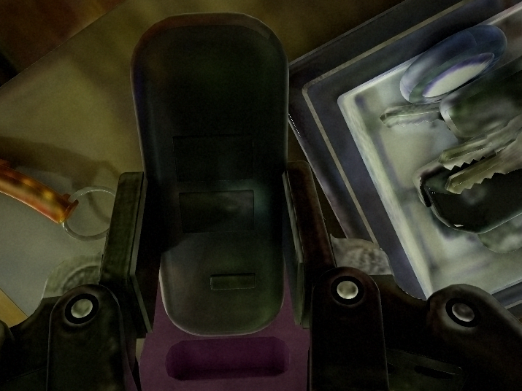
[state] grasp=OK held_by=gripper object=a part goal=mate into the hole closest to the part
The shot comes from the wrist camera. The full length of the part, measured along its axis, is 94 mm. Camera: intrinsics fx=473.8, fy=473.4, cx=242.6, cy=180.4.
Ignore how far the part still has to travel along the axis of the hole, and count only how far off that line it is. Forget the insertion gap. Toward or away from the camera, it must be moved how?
Away from the camera
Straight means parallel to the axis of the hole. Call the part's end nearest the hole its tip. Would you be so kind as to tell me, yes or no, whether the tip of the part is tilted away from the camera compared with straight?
Yes
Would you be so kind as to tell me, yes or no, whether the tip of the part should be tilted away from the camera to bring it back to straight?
No
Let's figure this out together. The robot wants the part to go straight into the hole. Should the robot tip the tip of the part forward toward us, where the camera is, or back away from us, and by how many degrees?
Forward toward us, 7 degrees.
